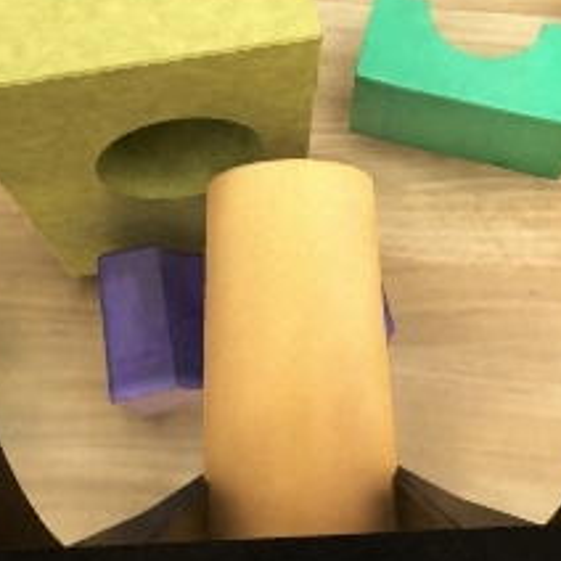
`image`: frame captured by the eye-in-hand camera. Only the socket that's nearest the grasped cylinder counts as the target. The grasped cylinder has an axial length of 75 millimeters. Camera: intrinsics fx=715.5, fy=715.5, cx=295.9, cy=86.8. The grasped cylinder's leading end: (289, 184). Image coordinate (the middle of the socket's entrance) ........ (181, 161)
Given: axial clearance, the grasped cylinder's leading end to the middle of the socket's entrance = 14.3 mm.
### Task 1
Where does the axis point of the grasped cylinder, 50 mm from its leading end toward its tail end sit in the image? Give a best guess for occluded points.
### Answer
(294, 421)
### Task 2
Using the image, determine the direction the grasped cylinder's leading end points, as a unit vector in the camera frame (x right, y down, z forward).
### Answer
[-0.03, -0.91, 0.41]
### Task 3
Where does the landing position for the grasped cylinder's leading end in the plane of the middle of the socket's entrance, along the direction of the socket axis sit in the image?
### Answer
(277, 131)
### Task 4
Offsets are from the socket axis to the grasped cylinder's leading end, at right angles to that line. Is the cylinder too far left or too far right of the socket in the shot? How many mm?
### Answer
Right, 24.4 mm
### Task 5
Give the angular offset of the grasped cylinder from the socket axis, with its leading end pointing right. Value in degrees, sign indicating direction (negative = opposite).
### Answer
10
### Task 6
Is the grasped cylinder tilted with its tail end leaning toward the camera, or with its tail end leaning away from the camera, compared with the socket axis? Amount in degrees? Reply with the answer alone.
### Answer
Away, 7 deg
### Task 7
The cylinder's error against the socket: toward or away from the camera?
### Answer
Toward
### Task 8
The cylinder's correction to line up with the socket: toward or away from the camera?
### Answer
Away
